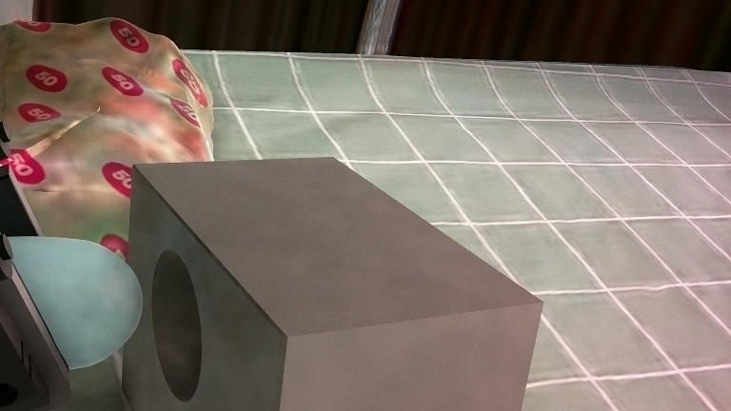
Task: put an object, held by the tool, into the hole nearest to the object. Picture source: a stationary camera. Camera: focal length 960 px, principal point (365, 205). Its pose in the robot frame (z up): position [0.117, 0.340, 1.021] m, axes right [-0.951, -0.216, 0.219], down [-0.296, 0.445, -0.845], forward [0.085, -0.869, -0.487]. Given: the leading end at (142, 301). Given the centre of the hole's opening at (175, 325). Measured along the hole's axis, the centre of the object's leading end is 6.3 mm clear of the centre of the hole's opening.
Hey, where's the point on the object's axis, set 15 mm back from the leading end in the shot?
(76, 302)
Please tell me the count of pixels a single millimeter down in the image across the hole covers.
4.2
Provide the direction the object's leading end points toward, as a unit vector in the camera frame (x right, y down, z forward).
[0.93, 0.02, 0.38]
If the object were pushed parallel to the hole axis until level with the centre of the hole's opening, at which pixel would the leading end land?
(167, 298)
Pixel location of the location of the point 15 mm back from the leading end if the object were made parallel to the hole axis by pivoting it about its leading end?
(78, 308)
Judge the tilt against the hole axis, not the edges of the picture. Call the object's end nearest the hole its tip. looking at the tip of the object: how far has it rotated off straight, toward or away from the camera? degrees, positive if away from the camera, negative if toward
-7°
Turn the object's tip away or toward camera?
away
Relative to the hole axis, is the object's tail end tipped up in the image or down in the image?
up
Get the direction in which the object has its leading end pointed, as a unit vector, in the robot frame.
[-0.85, -0.52, 0.01]
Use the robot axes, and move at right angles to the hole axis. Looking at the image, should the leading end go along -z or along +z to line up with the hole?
-z
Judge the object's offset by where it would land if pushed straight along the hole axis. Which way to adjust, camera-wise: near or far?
Near.
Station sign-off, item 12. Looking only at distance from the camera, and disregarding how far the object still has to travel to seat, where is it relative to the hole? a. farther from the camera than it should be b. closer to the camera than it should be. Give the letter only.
a
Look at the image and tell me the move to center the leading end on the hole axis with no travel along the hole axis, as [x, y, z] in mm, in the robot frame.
[-4.4, 5.3, -2.7]
